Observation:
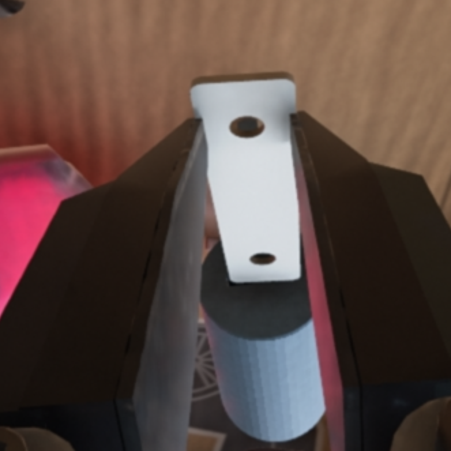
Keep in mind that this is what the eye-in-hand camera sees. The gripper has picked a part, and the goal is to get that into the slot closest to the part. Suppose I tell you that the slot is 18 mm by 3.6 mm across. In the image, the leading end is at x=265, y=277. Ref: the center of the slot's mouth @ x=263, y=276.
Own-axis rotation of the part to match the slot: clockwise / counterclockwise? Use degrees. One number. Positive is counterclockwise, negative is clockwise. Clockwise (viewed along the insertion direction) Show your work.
Across its leading end, its midline runs from x=231, y=279 to x=299, y=276
Matched to the slot, that would run from x=231, y=281 to x=299, y=273
So it's rolled about 4° clockwise
Answer: 4

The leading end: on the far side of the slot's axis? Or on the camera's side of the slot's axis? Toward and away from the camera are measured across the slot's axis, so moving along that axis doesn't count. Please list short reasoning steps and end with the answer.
Leading end at x=265, y=277, slot at x=263, y=276
Gap along the axis ≈ 7.9 mm
Pushed straight in, it lands at x=267, y=297
Its miss has a component of 22.3 px towards the camera
Scale that way ≈ 3.66 px/mm
Offset = 22.3 / 3.66 = 6.1 mm
Answer: Camera's side

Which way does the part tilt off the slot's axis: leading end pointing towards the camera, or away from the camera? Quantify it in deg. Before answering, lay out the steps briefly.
If it were straight, the part would be seen about 35° from end-on
It's seen about 25° from end-on
Its rear end leans 35 - 25 = 10° towards the camera, so its leading end points away from the camera
Answer: 10° away

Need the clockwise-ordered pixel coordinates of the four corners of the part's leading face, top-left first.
x=231, y=276, x=299, y=272, x=299, y=279, x=231, y=282

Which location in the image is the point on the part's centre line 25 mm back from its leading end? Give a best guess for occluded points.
x=258, y=222
